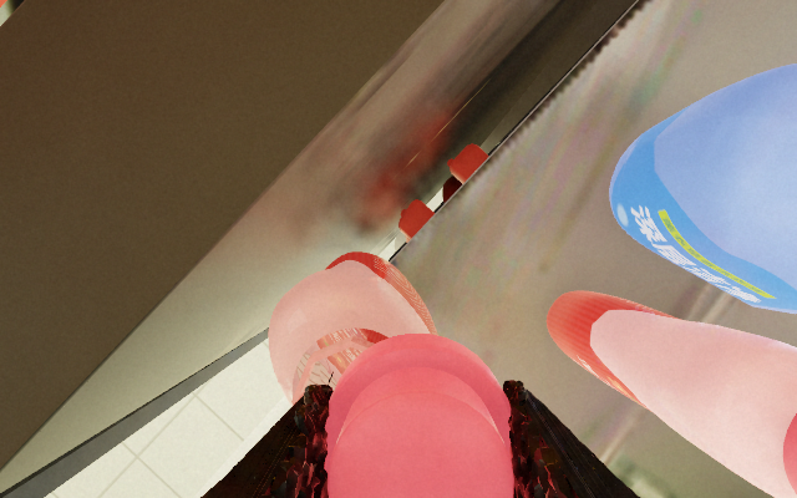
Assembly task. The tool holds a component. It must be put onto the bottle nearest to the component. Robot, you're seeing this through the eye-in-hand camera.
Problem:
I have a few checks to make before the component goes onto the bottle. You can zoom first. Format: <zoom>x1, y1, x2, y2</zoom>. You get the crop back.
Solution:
<zoom>240, 78, 660, 498</zoom>
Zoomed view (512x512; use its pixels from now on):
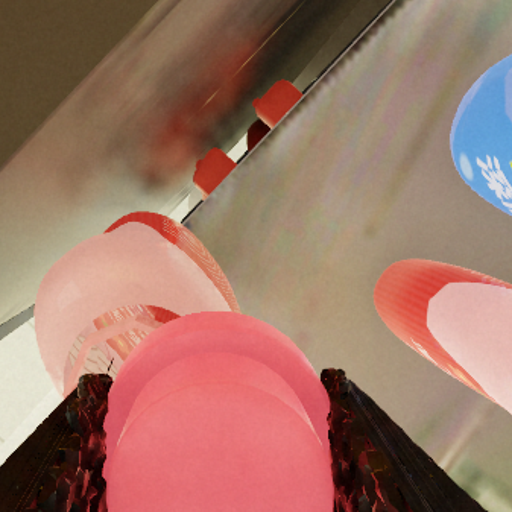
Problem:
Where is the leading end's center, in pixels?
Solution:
(216, 420)
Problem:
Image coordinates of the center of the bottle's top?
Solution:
(135, 393)
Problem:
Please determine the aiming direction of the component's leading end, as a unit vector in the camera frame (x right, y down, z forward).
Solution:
[0.03, 0.01, 1.00]
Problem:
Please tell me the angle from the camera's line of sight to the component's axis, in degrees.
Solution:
19°
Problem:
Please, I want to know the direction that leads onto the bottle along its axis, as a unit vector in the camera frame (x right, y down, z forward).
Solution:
[0.01, -0.01, 1.00]
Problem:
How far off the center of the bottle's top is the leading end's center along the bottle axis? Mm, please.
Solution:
26.0 mm
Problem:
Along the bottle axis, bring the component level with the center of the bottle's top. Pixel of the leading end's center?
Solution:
(212, 375)
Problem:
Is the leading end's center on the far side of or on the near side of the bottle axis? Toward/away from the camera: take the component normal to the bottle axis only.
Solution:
Near side
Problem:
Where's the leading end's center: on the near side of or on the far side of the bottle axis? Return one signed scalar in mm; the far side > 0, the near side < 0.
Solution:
-6.0
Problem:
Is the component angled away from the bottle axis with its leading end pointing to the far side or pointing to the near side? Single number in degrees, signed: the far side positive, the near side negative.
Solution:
+1
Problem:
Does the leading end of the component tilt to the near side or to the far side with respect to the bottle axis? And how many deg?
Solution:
Far side, 1°
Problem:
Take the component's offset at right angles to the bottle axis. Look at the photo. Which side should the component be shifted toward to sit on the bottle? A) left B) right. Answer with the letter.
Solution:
A
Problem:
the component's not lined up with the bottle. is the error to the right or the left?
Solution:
to the right
